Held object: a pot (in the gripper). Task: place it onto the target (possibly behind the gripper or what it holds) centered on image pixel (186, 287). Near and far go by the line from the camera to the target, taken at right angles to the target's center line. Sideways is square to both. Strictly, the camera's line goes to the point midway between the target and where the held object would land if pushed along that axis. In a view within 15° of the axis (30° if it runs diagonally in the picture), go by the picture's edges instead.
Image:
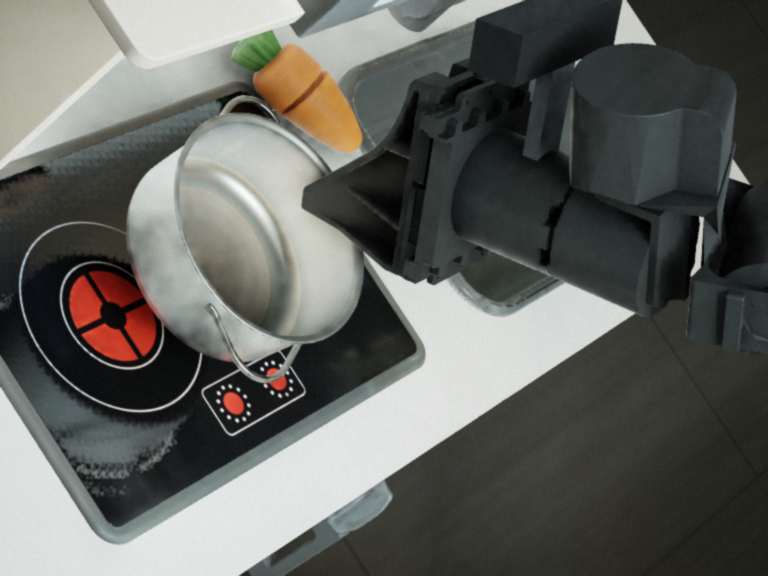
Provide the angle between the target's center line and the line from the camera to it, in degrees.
46

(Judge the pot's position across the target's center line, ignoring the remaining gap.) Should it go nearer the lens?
No

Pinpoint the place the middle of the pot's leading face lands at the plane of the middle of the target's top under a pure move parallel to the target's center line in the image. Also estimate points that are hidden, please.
(164, 298)

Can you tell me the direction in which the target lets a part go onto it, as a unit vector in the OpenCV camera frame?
[-0.62, 0.47, 0.64]

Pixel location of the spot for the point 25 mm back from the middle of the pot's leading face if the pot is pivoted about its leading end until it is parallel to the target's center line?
(234, 239)

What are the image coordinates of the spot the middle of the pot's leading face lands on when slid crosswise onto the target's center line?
(228, 252)

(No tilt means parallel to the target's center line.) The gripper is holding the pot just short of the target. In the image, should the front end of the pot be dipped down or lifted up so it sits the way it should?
down

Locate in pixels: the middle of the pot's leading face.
(206, 263)
